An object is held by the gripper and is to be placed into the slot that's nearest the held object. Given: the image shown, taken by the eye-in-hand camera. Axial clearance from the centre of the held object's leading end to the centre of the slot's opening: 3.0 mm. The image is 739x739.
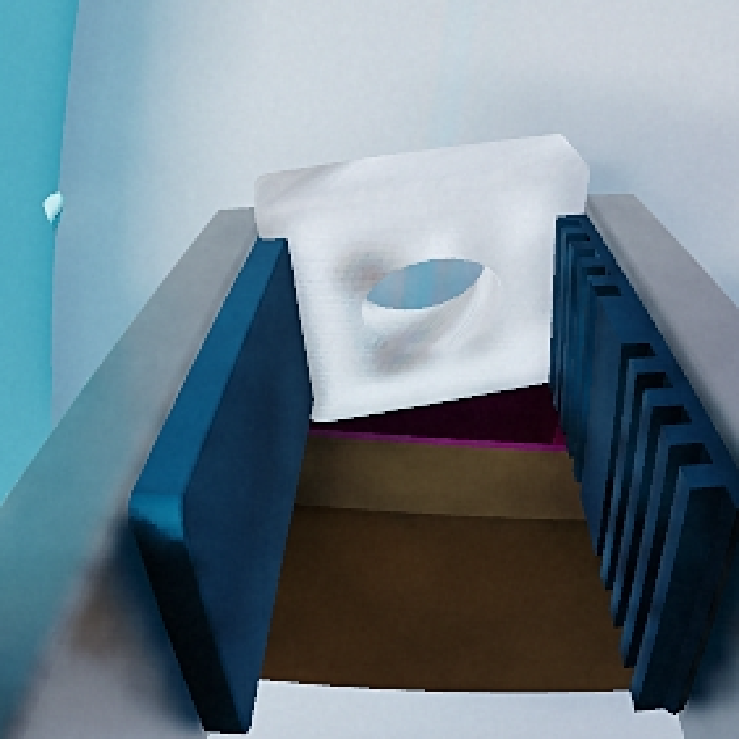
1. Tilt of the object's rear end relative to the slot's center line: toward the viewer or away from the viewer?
Toward
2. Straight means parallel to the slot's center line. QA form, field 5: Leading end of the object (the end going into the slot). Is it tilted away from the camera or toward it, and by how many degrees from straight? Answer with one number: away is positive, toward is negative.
8°
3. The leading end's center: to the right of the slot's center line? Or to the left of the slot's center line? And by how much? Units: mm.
Left, 0.1 mm
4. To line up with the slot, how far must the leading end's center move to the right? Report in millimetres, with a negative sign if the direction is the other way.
0.1
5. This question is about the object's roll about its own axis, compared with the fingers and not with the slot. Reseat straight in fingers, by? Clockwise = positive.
+11°
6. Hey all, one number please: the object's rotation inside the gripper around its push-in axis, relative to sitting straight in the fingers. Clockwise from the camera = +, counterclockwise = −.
-11°
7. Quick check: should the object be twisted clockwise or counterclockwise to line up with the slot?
clockwise
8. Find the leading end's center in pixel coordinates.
[431, 385]
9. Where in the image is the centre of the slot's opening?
[429, 403]
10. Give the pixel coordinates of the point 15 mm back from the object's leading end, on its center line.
[427, 285]
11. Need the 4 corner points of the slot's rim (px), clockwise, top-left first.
[282, 361], [568, 381], [586, 446], [269, 425]
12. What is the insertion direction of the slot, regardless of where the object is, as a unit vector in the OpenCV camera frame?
[-0.08, 0.85, 0.53]
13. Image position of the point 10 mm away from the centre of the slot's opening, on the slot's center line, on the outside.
[439, 335]
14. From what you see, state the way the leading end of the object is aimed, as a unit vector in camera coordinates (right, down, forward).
[0.06, 0.78, 0.62]
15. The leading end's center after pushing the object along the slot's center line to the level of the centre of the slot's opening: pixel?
[428, 404]
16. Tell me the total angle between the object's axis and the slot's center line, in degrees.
11°
